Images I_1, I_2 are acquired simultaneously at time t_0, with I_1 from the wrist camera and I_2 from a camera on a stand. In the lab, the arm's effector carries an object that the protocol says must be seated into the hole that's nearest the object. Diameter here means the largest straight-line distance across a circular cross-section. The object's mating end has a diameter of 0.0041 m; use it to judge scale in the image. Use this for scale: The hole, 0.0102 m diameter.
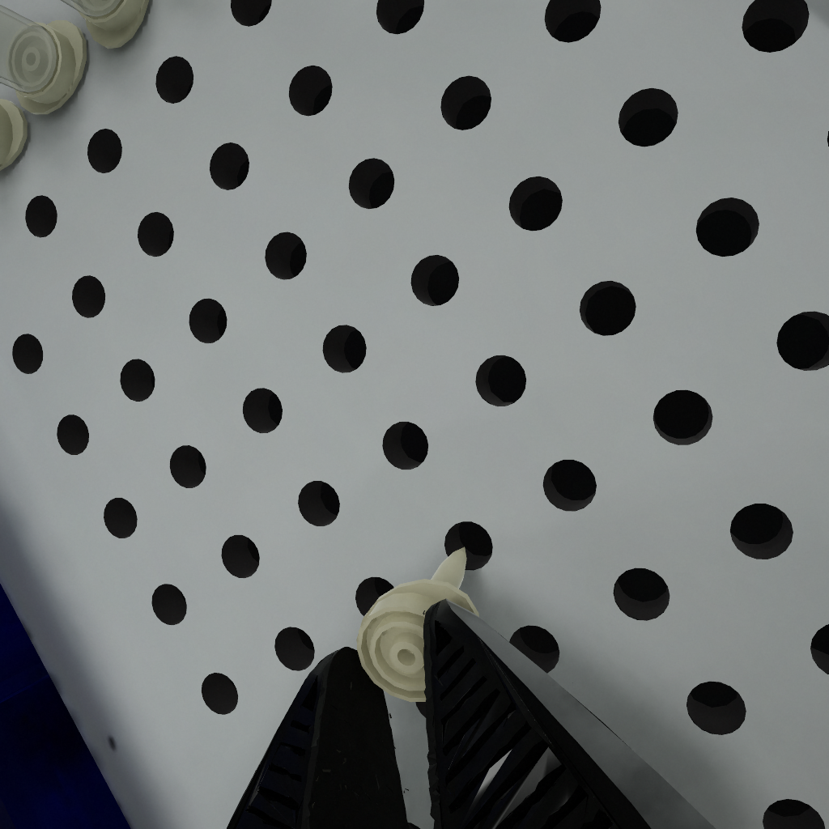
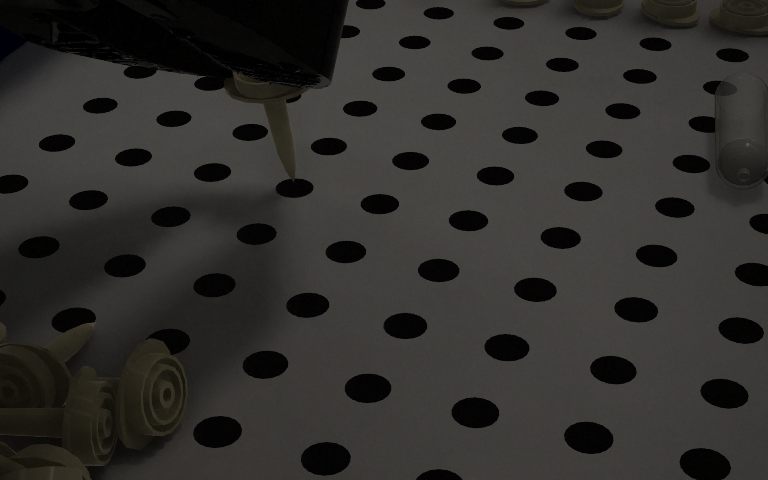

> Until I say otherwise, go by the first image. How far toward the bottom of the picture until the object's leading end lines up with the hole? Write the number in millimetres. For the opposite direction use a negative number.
0.1
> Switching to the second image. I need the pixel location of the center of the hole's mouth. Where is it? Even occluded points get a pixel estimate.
(294, 188)
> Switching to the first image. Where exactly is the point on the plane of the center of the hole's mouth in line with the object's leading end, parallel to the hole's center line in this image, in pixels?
(466, 545)
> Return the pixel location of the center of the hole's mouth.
(468, 545)
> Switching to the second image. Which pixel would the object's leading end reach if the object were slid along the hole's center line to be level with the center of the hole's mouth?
(294, 187)
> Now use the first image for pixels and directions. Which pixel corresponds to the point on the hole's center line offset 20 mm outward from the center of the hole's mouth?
(439, 574)
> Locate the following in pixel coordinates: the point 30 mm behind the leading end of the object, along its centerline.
(422, 627)
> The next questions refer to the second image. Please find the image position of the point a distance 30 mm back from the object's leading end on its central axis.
(271, 91)
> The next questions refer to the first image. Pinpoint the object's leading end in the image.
(464, 546)
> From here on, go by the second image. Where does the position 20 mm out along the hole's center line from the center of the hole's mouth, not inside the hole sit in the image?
(291, 122)
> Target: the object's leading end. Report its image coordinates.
(294, 182)
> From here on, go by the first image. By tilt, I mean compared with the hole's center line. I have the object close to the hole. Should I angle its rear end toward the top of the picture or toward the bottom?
Top
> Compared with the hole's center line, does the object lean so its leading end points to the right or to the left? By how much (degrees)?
left, 1.4°
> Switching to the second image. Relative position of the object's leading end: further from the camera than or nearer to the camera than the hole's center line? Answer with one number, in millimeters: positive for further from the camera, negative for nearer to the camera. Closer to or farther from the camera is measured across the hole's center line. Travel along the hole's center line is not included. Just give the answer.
0.4
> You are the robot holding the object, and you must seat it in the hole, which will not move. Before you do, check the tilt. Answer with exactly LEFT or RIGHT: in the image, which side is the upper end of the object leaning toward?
LEFT
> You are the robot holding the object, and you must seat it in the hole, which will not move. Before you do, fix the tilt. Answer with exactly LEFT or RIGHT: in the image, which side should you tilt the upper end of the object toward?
RIGHT
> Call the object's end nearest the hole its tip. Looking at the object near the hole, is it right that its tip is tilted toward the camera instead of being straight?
No
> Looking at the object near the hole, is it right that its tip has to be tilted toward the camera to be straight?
Yes
